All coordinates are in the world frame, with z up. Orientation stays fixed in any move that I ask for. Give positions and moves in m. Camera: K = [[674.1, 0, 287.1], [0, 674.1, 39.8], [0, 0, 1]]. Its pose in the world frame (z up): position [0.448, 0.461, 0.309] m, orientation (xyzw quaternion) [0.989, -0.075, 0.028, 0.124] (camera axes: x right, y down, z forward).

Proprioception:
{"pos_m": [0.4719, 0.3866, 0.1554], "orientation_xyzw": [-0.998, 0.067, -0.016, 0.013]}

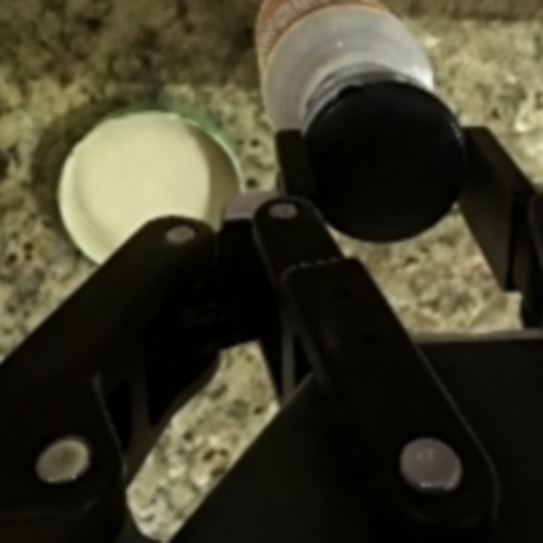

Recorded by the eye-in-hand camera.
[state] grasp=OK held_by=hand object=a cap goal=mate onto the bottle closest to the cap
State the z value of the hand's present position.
0.1554
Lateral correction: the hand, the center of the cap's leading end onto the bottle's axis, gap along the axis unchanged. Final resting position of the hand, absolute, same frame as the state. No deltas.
[0.4704, 0.3918, 0.1554]
